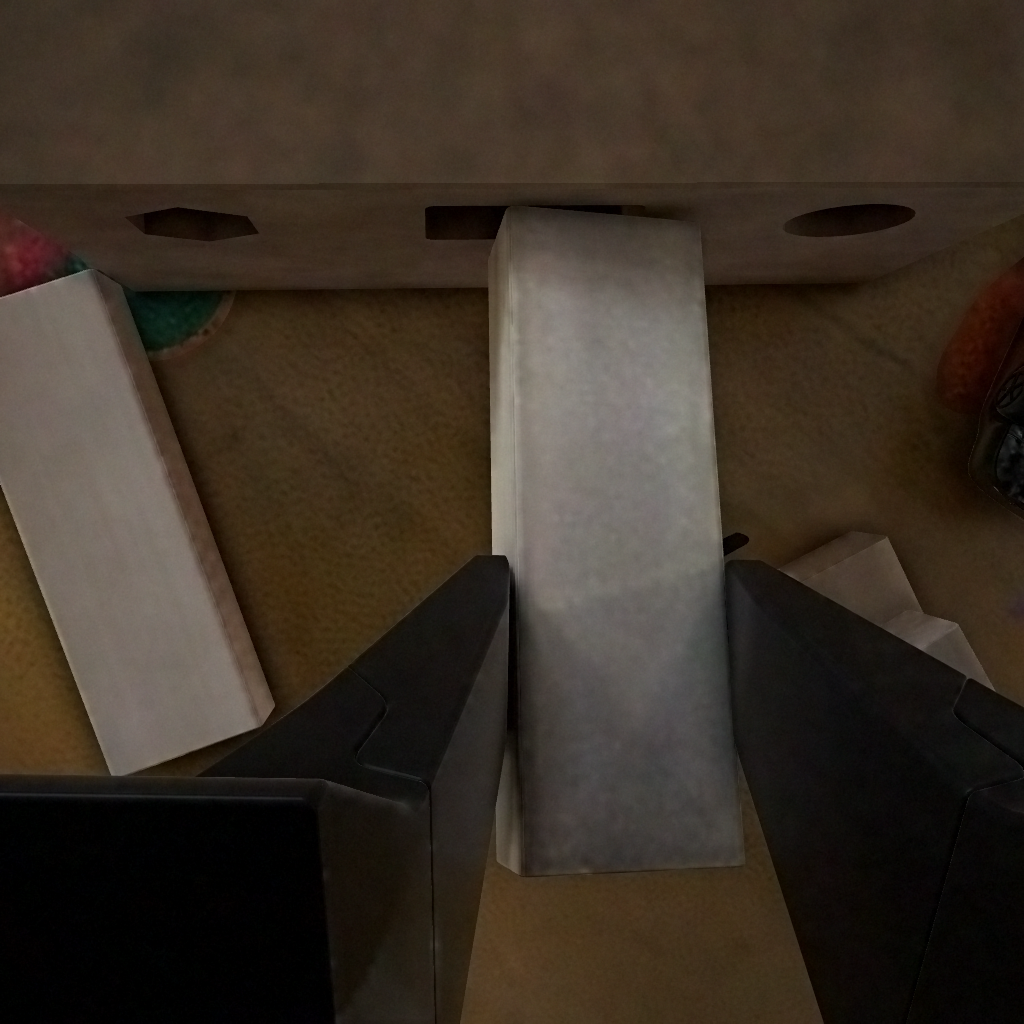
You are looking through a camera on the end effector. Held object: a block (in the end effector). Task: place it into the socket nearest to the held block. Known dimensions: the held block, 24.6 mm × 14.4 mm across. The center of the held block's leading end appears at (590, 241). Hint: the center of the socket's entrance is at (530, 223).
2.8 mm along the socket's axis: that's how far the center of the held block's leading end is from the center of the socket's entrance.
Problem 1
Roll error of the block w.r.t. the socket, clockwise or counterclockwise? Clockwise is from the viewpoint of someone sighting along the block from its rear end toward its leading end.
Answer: Clockwise

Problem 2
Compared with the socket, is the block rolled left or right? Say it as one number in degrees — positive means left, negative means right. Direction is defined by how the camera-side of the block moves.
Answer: -7

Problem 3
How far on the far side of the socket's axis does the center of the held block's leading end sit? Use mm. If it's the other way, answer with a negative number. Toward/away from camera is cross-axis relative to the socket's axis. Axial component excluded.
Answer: 0

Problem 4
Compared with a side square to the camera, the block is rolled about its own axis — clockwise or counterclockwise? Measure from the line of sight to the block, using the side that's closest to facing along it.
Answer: Clockwise

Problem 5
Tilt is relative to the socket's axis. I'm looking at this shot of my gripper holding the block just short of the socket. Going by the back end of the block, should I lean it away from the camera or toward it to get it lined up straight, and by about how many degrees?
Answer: Away from the camera, 16°

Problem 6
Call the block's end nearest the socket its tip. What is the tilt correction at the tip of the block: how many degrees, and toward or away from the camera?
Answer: 16° toward the camera

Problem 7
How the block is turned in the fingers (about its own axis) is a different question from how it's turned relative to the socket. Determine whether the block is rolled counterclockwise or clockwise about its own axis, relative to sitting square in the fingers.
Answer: Clockwise

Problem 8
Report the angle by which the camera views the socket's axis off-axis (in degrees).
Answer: 76

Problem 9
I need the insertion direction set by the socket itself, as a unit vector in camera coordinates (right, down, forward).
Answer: [-0.03, -1.00, -0.04]

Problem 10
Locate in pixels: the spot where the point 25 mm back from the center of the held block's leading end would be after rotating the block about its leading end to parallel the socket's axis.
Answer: (595, 437)

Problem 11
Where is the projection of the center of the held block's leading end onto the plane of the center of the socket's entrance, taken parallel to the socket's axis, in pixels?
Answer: (590, 220)
